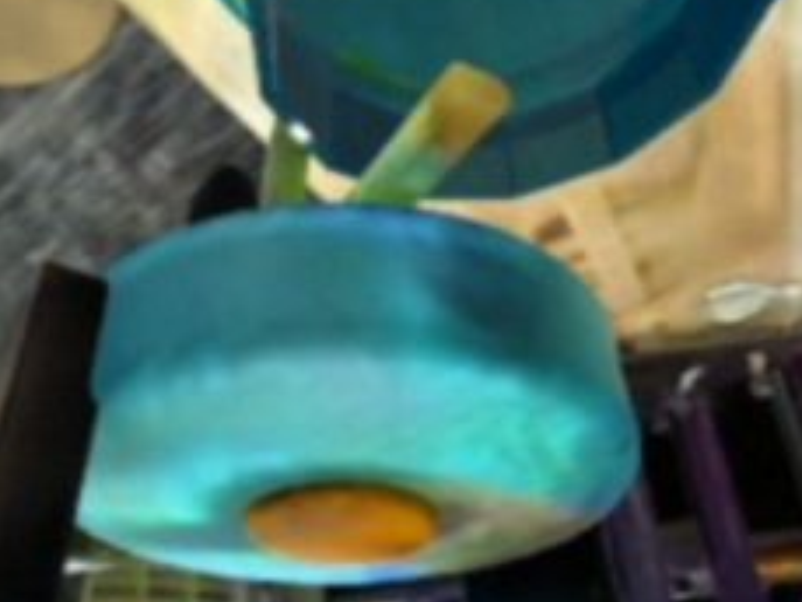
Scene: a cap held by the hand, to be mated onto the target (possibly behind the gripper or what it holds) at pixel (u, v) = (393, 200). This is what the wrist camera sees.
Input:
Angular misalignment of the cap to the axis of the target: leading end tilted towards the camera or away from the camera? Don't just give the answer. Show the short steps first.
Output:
If it were straight, the cap would be seen about 68° from end-on
It's seen about 59° from end-on
Its tail end leans 68 - 59 = 9° towards the camera, so its leading end points away from the camera
Answer: away
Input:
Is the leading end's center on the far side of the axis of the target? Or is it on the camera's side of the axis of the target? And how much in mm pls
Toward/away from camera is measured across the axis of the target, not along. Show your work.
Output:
Leading end at (340, 385), target at (393, 200)
Gap along the axis ≈ 28.6 mm
Pushed straight on, it lands at (334, 207)
Its miss has a component of 4.2 px away from the camera
Scale that way ≈ 4.09 px/mm
Offset = 4.2 / 4.09 = 1.0 mm
Answer: far side, 1.0 mm
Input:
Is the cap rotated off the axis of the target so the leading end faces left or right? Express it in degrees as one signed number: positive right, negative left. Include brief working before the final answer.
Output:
Leading end at (340, 385)
20 mm back along its center line: (343, 533)
If it were straight, that would be at (345, 540)
The difference has a component of 0.3 px left
At about 8.49 px/mm, that's 0.3 / 8.49 = 0.0 mm
Its tail end leans asin(0.0 / 20) = 0° that way
Answer: 0
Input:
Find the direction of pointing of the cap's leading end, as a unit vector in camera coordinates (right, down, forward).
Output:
[-0.03, -0.83, 0.56]
